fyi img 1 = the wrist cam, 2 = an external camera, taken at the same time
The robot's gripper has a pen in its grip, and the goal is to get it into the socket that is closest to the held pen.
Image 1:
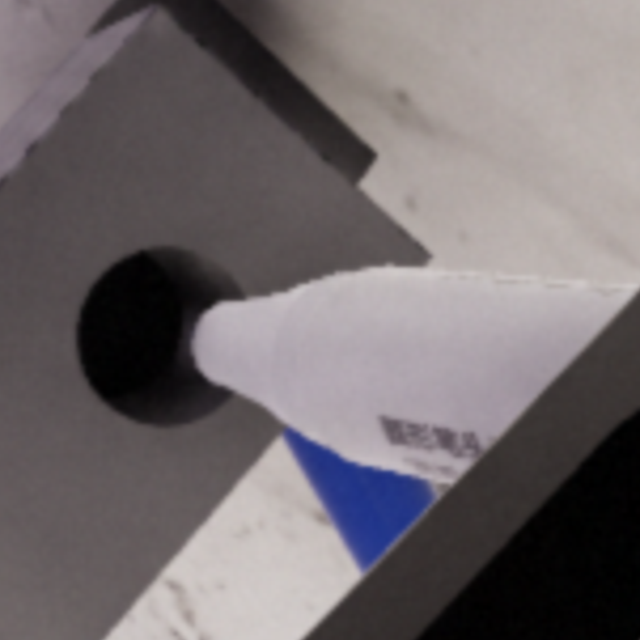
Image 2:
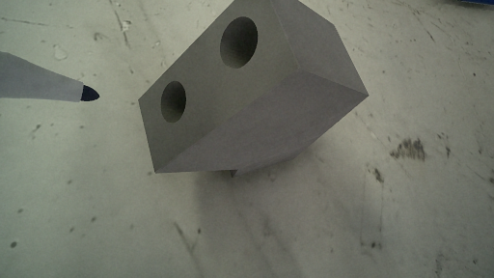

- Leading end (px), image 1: (197, 338)
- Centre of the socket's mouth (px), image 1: (166, 337)
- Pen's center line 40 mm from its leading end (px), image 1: (491, 382)
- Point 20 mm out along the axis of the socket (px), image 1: (210, 349)
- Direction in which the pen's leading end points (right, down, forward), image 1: [-0.46, -0.08, 0.88]
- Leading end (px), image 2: (100, 96)
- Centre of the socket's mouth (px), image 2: (172, 102)
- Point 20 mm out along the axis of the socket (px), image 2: (119, 94)
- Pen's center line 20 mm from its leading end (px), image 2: (17, 78)
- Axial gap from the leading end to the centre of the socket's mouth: 2.7 cm
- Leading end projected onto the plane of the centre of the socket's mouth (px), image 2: (175, 107)
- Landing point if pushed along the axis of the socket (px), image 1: (139, 323)

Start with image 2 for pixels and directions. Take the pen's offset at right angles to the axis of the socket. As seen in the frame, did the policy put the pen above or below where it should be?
Below

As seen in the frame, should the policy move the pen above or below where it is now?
Above

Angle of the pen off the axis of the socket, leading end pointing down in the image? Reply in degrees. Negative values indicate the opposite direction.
5

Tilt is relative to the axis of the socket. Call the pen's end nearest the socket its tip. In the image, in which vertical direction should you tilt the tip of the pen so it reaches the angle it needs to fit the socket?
Up

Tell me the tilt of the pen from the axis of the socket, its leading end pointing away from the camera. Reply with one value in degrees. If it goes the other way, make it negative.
-15

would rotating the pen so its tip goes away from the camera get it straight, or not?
yes

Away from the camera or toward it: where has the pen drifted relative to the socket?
Toward it
